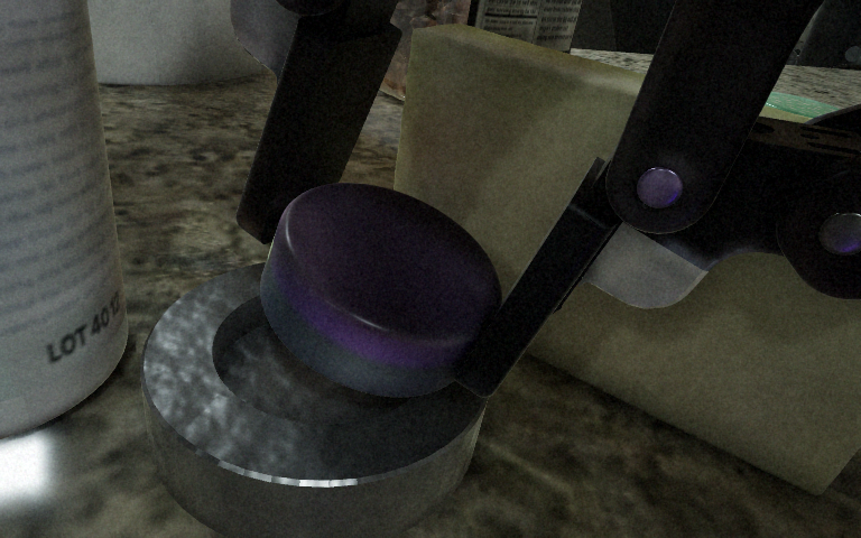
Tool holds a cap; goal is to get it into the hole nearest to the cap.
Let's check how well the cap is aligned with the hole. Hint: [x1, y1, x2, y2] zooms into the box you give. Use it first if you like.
[180, 68, 650, 538]
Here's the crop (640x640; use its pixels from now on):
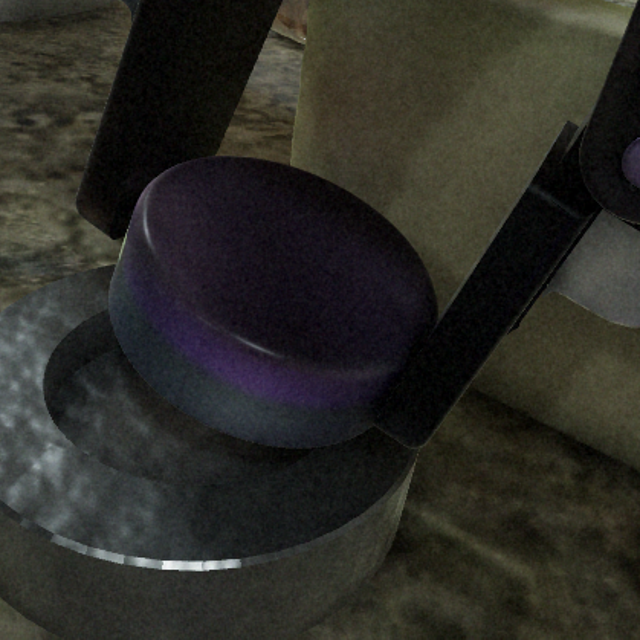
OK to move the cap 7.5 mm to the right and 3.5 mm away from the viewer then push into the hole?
No. That move goes the wrong way. Swing the cap's top 13.6° to the left and 7.1° away from the viewer, pivoting on its bottom. Shift the cap 7.5 mm to the left and 3.5 mm away from the viewer. Then guide it straight in.
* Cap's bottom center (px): [260, 326]
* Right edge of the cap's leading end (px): [396, 364]
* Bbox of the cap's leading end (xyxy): [107, 227, 396, 451]
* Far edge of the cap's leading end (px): [269, 238]
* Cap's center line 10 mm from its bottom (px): [287, 270]
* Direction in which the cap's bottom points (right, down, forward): [-0.39, 0.73, 0.57]
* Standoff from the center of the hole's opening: 12.0 mm
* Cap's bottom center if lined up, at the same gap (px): [204, 305]
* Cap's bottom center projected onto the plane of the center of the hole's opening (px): [251, 396]
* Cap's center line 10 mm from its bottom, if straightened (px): [268, 260]
